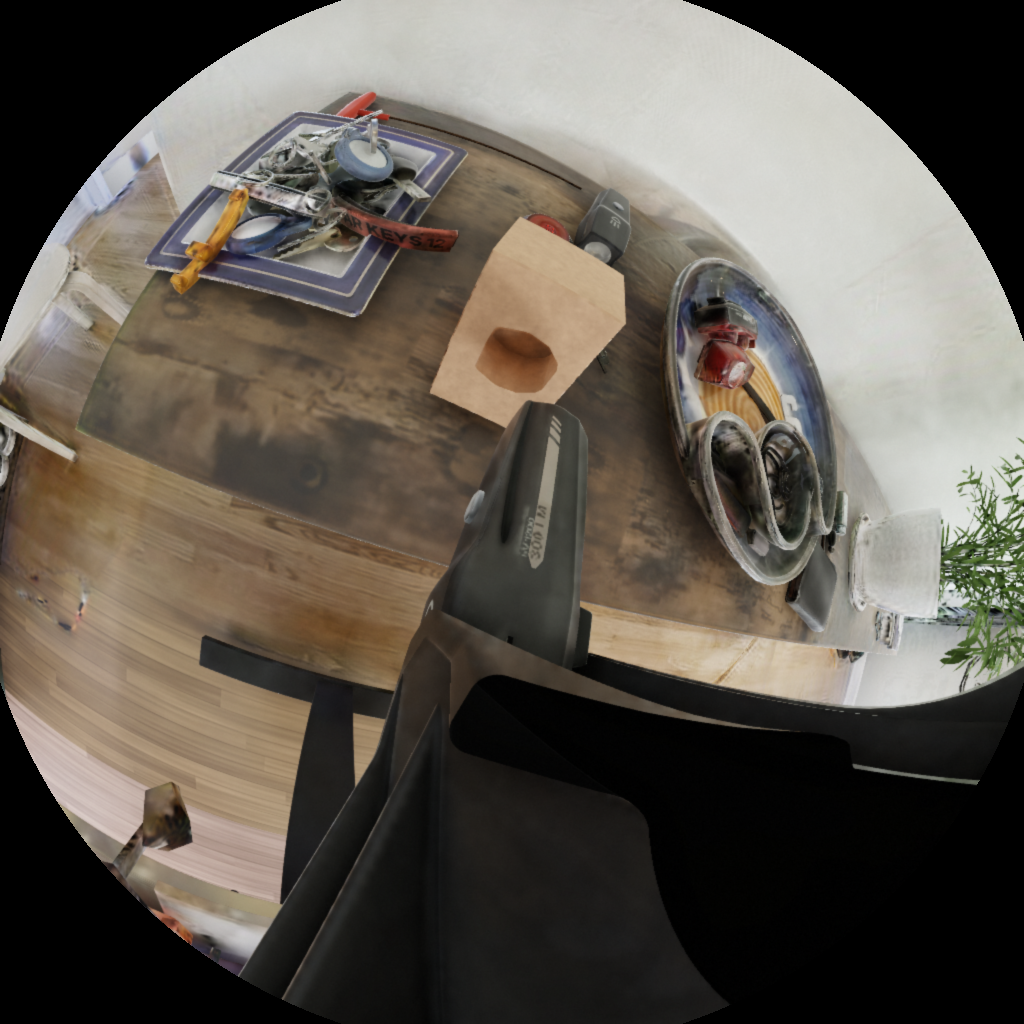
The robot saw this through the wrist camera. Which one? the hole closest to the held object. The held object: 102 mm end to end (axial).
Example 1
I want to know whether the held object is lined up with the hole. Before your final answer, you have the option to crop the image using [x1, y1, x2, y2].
[330, 250, 770, 690]
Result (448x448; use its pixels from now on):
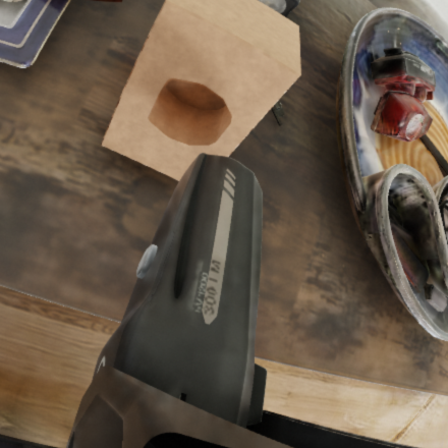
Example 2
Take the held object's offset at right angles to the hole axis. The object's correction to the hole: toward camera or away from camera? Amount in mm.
Toward camera, 1.7 mm.
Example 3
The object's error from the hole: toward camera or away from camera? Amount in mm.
Away from camera, 1.7 mm.
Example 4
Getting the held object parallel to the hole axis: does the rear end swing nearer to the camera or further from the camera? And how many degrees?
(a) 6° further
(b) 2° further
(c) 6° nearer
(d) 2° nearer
a
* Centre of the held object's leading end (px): (217, 184)
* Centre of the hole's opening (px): (188, 114)
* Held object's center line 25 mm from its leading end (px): (205, 240)
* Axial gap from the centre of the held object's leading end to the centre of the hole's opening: 29.7 mm
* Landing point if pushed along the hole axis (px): (229, 129)
